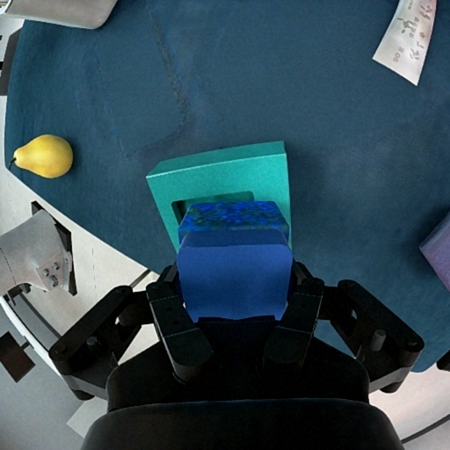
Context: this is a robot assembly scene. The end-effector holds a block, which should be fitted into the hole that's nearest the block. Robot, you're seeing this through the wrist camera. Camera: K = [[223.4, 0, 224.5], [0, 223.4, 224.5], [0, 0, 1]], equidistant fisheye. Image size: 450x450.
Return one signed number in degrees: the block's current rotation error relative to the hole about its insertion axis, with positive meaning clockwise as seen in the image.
9
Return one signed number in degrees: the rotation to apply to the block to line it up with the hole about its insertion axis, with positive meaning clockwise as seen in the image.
-9
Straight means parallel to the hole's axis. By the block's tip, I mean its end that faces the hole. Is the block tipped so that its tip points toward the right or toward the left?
Its tip points toward the left.
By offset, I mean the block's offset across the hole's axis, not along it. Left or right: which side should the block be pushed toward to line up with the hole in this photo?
left
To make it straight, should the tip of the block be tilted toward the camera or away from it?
The tip should be tilted 12° toward the camera.
